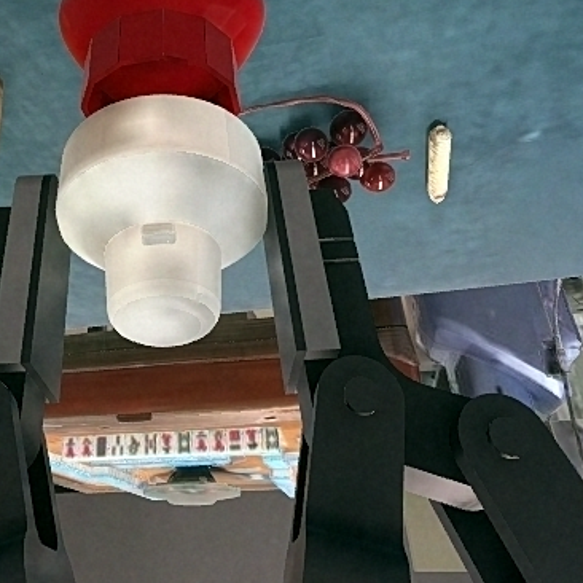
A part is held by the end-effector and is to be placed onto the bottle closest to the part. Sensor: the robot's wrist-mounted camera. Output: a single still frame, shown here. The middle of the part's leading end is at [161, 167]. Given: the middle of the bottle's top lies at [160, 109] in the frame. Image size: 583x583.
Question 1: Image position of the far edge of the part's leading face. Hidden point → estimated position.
[161, 226]

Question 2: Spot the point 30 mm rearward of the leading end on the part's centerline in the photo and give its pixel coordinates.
[163, 293]

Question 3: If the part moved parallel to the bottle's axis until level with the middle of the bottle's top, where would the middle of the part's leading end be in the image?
[162, 109]

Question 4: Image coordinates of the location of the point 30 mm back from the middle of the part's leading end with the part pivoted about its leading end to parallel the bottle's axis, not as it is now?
[161, 305]

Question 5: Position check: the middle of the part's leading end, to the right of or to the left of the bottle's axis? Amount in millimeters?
0 mm

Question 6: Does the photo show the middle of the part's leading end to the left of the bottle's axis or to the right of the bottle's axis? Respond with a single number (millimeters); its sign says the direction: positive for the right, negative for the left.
0

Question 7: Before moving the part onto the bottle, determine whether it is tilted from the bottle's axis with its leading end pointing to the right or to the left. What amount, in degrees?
Left, 1°

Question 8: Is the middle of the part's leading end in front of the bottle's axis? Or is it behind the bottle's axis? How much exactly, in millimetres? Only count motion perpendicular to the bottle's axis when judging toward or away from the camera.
0 mm

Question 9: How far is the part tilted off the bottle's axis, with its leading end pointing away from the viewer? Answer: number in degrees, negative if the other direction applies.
9

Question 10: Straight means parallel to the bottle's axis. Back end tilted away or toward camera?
toward

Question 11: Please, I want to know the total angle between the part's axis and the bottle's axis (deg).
9°
